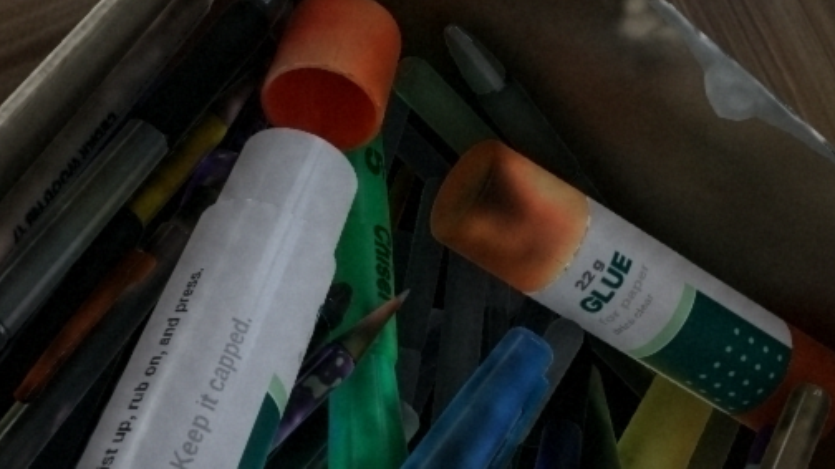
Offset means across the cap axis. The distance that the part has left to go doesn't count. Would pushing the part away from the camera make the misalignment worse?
No

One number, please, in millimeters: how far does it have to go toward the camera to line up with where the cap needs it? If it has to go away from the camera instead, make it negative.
-5 mm

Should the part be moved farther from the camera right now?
Yes

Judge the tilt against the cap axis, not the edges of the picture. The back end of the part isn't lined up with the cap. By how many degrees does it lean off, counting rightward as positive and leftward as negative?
-4°

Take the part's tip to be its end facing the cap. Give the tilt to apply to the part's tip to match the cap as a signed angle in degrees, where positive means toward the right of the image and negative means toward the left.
-4°

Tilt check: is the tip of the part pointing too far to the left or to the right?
right
